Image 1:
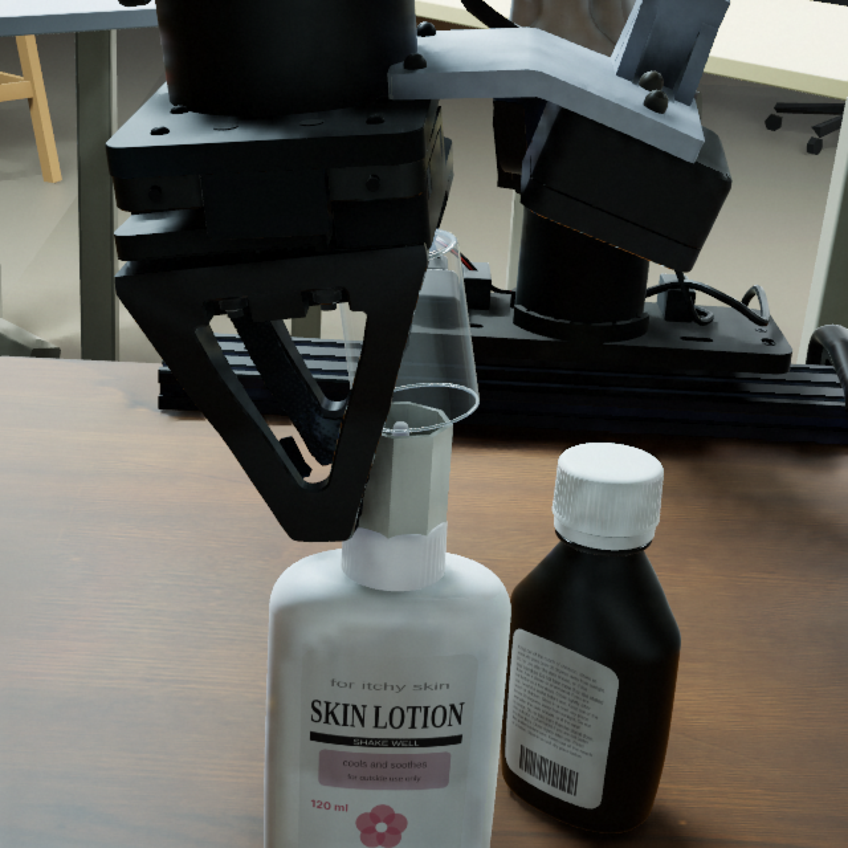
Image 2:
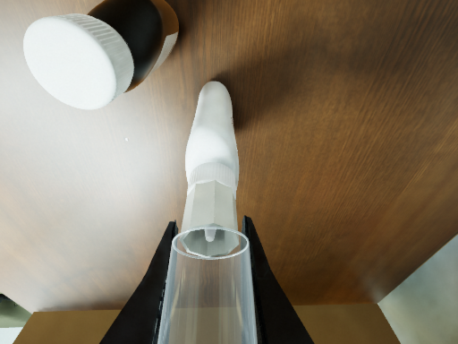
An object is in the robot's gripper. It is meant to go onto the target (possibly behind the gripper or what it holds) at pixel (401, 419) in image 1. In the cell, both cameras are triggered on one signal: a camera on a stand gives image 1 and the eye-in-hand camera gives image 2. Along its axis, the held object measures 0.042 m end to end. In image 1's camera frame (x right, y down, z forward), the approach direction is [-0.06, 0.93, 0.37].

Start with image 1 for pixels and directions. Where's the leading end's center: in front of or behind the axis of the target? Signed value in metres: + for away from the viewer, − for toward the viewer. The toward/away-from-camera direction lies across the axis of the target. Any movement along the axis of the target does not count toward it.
-0.0006
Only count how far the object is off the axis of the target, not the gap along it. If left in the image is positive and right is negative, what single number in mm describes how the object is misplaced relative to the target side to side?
-3.6 mm
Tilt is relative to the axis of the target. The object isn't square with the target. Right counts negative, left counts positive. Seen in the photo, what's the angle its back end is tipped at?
10°
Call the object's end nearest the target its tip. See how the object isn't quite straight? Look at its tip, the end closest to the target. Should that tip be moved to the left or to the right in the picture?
Left
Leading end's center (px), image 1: (416, 408)
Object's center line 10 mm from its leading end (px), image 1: (411, 370)
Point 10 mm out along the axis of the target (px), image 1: (403, 381)
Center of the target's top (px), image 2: (209, 242)
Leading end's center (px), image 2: (211, 244)
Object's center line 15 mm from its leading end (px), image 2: (209, 285)
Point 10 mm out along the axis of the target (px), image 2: (208, 264)
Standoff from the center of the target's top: 0.0035 m
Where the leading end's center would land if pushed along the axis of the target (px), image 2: (211, 236)
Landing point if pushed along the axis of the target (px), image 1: (416, 421)
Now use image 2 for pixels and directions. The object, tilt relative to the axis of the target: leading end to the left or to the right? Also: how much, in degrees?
Left, 1°
